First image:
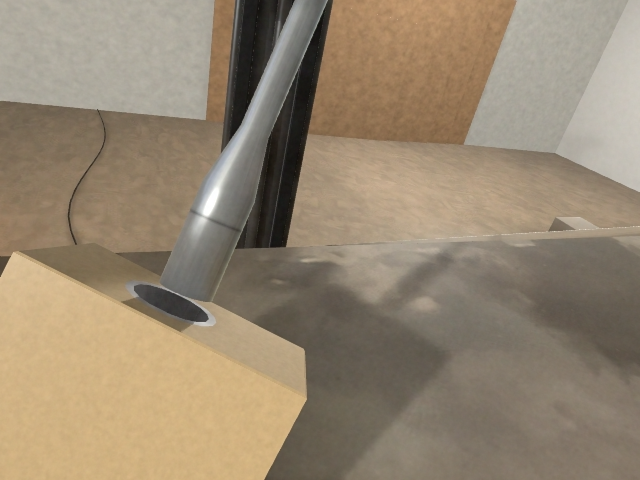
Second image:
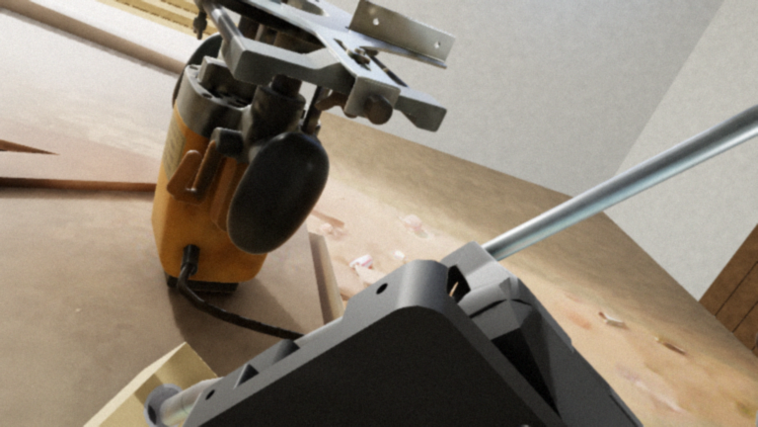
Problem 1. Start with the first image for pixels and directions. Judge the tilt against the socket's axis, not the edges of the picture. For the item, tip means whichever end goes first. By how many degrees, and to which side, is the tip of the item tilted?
5.8° to the right
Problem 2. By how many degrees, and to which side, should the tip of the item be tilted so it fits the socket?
5.8° to the left
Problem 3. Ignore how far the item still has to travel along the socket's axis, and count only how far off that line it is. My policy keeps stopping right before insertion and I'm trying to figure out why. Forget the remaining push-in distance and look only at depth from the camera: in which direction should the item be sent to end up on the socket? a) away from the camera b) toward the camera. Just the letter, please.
b
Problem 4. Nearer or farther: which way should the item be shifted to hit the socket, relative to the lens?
Nearer
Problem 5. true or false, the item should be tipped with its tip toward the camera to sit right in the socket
false
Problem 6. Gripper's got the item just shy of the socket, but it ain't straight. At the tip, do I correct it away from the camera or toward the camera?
Away
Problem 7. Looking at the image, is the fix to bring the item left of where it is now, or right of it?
The fix is to bring it left.
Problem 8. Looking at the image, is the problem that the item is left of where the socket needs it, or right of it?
It's right of it.
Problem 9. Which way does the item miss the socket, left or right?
right
